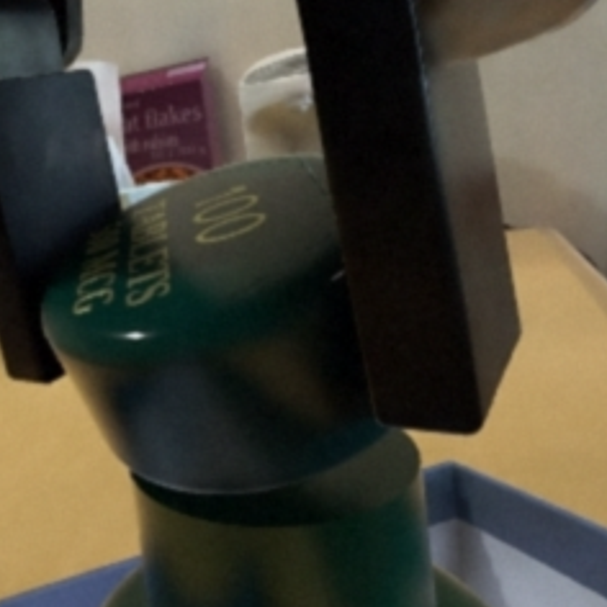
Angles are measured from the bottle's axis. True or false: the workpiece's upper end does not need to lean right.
false

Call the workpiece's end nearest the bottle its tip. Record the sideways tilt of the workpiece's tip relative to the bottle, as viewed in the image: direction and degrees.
Right, 12°

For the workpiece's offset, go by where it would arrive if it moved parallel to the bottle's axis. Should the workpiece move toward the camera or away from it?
toward

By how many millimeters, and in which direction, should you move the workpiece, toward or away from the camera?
4.6 mm toward the camera

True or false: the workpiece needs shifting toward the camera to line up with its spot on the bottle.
True

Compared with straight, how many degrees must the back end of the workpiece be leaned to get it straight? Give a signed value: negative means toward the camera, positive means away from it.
+20°
